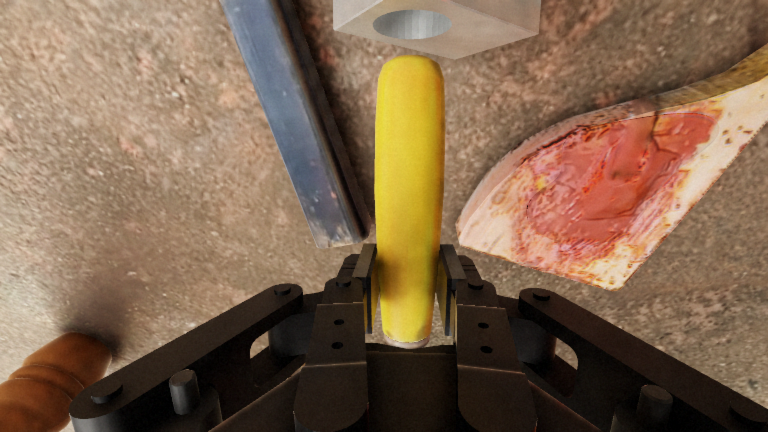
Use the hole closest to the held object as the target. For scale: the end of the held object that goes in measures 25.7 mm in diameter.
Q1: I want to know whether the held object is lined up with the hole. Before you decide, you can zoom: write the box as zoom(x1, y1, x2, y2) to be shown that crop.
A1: zoom(230, 0, 610, 380)
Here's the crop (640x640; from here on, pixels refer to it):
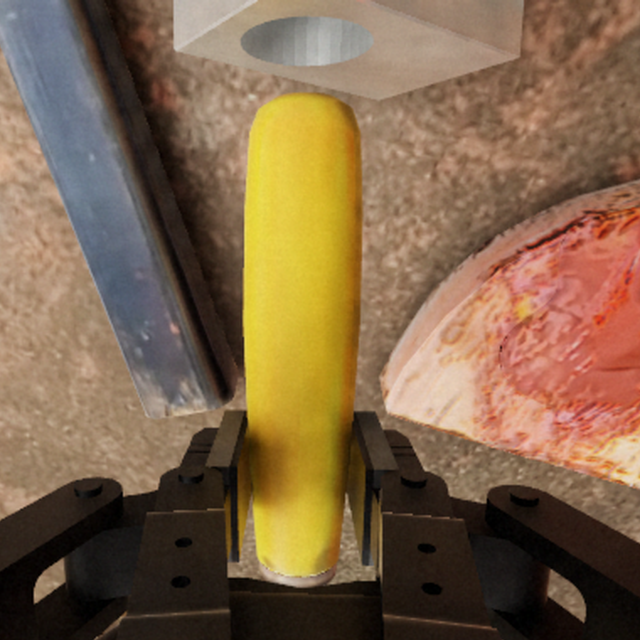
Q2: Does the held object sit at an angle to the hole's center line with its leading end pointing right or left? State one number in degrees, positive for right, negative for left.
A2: 0
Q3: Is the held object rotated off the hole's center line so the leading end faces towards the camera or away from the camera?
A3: Towards
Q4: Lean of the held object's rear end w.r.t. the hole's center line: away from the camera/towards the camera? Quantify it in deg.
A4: 3° away
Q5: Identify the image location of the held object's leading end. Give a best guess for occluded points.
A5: [305, 97]
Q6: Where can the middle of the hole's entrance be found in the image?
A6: [306, 43]
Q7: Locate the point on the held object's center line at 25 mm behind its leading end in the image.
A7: [303, 213]
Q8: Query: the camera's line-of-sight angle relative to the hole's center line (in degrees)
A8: 71
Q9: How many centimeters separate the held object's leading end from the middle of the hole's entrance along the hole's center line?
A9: 1.04 cm
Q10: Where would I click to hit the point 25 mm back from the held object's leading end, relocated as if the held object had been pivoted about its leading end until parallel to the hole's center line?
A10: [302, 213]
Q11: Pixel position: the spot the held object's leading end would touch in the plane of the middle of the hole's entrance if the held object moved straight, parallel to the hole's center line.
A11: [306, 47]
